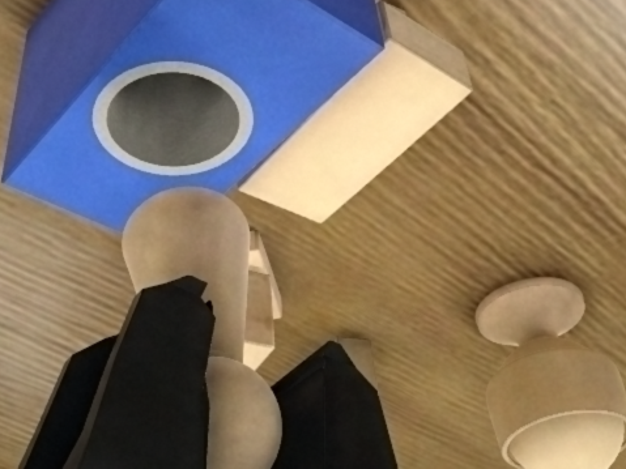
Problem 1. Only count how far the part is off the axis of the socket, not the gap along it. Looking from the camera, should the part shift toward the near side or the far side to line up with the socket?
Far side
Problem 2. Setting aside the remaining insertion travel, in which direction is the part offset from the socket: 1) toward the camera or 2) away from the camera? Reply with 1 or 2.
1
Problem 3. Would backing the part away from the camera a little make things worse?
No
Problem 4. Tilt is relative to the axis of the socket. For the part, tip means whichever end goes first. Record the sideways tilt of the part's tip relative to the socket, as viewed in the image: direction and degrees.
Left, 4°
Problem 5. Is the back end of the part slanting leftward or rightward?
It slants rightward.
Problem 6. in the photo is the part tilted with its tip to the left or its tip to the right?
left
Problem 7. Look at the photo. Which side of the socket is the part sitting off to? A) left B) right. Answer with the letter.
B
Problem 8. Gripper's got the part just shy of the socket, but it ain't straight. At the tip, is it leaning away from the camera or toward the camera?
Away
